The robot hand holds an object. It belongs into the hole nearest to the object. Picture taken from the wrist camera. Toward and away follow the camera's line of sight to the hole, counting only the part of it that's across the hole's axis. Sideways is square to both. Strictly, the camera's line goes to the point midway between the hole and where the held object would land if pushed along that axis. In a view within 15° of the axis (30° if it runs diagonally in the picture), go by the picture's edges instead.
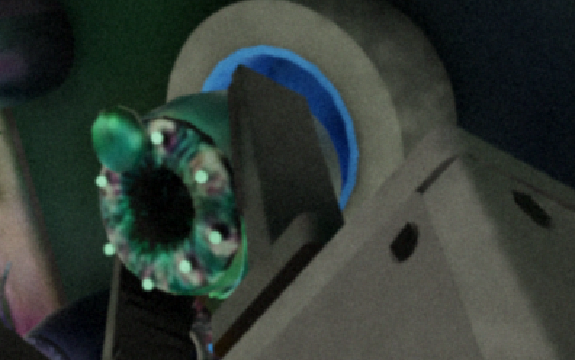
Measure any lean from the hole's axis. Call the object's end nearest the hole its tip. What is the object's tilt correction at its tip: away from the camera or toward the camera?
The tip needs 6° toward the camera.
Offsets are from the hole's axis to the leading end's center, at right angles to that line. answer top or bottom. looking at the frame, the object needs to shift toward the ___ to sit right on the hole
top
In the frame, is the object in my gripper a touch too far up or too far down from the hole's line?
down
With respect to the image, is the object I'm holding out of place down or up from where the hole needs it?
down
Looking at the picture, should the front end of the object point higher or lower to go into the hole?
higher
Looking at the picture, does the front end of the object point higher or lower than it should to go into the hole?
lower
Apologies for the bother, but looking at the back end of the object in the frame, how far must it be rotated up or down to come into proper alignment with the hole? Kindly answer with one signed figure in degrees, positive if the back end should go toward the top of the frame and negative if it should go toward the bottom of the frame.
-5°
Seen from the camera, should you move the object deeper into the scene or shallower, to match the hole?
Deeper
